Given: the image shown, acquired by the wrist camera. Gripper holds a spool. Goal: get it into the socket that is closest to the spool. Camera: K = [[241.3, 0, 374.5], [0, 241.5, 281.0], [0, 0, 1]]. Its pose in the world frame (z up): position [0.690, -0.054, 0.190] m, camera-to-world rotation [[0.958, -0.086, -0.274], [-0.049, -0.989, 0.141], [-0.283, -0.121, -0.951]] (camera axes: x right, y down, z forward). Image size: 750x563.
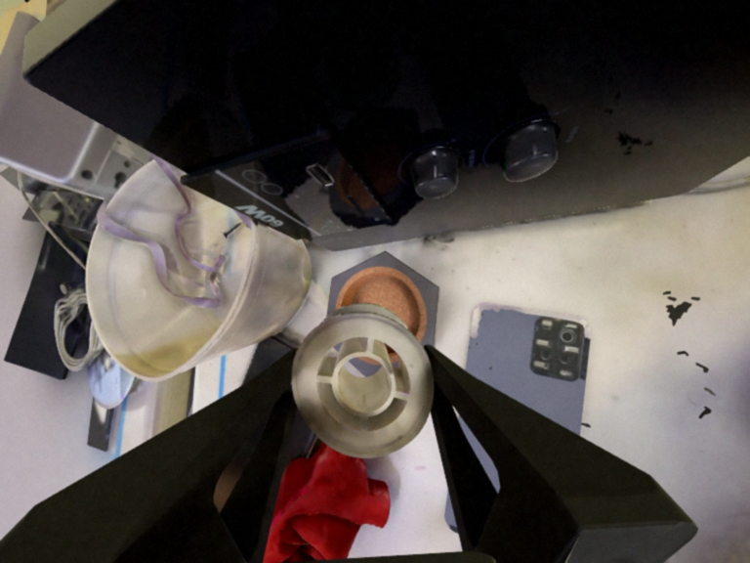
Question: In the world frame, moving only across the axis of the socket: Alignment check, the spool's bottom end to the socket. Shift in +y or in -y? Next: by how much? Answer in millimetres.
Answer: +y, 23 mm
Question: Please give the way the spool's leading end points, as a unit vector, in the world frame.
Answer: [-0.31, 0.13, -0.94]
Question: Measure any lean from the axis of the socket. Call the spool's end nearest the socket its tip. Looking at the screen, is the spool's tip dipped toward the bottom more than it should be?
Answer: No
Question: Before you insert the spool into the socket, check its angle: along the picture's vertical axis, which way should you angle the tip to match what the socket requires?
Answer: Down
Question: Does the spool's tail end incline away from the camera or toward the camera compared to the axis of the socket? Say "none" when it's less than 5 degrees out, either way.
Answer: toward
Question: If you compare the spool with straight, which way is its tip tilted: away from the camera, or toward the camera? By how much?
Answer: Away from the camera, 16.0 degrees
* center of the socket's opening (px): [377, 314]
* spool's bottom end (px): [363, 358]
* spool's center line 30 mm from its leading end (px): [362, 381]
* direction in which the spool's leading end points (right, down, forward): [-0.03, 0.01, 1.00]
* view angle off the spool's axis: 17.0 degrees
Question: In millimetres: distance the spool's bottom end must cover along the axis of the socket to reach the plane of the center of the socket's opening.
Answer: Hard to tell at this size: roughly 33 to 51 mm. A closer look would settle it.
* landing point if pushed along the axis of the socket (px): [382, 347]
